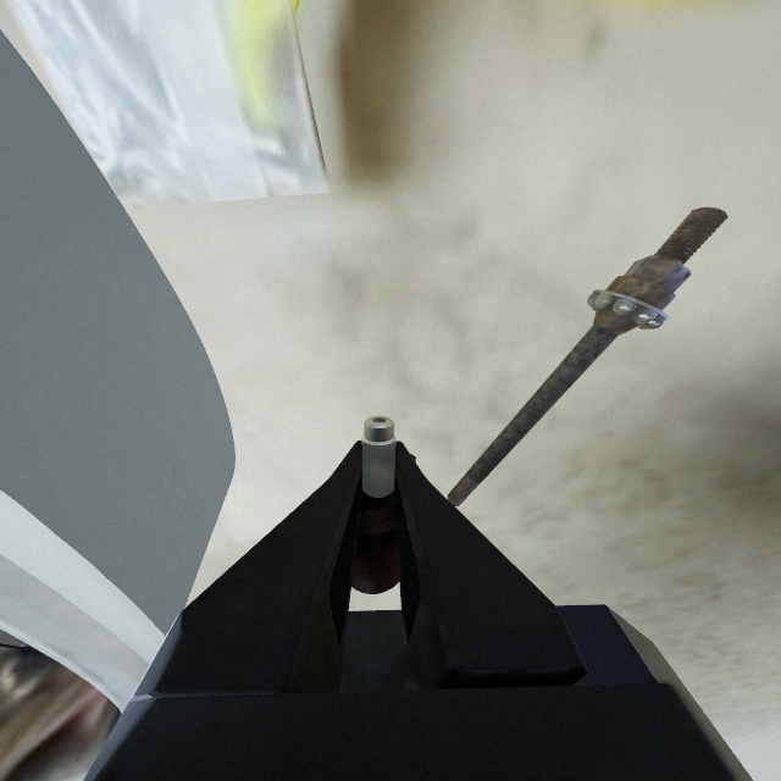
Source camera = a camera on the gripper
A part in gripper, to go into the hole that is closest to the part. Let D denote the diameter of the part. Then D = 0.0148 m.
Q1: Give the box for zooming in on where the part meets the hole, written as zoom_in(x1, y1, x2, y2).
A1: zoom_in(320, 400, 480, 560)
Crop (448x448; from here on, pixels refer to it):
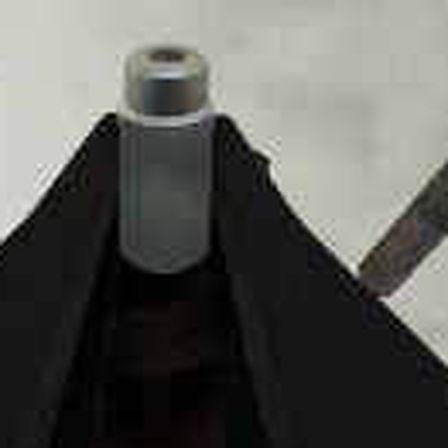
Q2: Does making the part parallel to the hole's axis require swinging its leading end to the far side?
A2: Yes
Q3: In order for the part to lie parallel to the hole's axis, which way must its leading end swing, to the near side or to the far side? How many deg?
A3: 12.8 degrees to the far side
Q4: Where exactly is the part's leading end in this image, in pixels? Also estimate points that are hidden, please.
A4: (164, 251)
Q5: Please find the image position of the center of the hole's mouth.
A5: (154, 259)
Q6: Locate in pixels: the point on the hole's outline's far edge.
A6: (154, 219)
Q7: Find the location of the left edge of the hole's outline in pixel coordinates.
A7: (102, 260)
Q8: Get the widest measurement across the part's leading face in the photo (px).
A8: 85
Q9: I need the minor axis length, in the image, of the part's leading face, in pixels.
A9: 55
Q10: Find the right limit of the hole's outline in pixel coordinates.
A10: (205, 259)
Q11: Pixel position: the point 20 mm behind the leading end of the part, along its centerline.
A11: (165, 139)
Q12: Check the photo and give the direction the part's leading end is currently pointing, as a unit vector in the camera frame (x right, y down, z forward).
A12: [-0.02, 0.97, 0.23]
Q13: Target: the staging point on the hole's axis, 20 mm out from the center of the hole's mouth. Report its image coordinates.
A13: (154, 167)
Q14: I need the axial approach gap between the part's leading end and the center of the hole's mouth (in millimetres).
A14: 2.4
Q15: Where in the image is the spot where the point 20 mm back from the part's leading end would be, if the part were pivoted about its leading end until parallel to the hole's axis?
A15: (165, 157)
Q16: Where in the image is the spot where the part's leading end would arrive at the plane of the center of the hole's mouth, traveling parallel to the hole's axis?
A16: (164, 261)
